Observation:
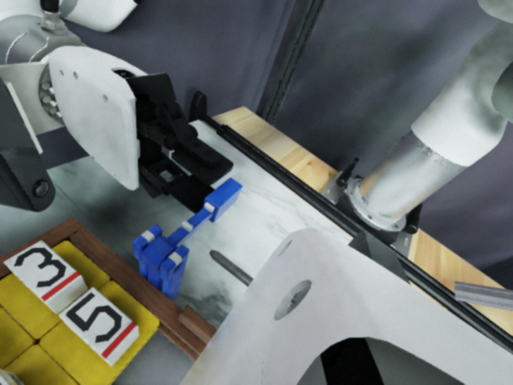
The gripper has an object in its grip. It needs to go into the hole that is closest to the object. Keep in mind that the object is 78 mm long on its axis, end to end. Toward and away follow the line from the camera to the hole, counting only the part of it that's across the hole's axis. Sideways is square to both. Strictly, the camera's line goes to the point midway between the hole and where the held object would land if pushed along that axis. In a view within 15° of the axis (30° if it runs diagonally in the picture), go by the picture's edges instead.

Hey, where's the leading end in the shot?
(210, 251)
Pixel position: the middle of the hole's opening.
(177, 267)
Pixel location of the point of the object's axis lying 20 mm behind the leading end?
(234, 270)
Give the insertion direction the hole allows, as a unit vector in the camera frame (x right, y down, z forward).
[-0.81, -0.57, 0.16]
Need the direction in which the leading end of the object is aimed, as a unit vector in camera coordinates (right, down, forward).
[-0.81, -0.57, 0.16]
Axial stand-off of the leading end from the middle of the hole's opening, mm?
10.6 mm
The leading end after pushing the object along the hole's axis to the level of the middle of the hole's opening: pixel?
(198, 241)
